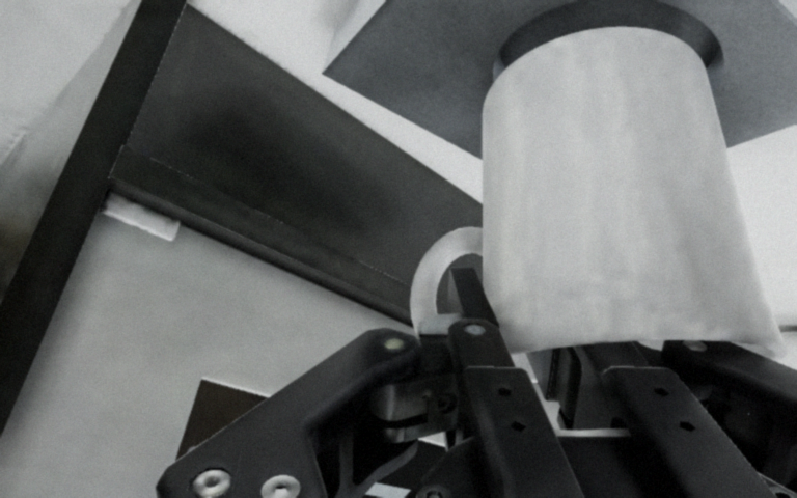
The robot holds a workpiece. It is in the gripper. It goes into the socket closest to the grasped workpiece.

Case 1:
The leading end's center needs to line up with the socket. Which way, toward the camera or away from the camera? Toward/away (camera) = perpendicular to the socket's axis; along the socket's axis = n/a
Away
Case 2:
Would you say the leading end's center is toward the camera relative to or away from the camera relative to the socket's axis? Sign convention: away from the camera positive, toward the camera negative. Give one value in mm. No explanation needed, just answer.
-4.7
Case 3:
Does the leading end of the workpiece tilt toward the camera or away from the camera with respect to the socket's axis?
Toward
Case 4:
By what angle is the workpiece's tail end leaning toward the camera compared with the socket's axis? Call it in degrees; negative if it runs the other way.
-3
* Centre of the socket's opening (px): [600, 81]
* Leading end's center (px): [586, 92]
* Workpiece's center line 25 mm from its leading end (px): [596, 166]
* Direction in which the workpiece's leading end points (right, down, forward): [0.01, -0.94, 0.35]
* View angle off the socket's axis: 51 deg
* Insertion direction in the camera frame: [0.20, -0.92, 0.35]
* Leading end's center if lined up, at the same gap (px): [598, 102]
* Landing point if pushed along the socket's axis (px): [589, 71]
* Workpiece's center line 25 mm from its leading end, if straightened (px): [579, 164]
